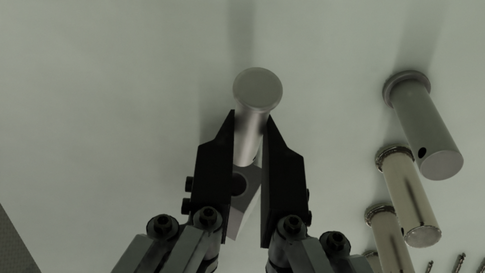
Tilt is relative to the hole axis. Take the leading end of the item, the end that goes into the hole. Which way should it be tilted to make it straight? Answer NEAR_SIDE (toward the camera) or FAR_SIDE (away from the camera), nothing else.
NEAR_SIDE
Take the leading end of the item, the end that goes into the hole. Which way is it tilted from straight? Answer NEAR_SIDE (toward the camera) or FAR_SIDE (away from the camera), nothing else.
FAR_SIDE
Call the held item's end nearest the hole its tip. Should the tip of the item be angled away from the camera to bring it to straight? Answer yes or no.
no
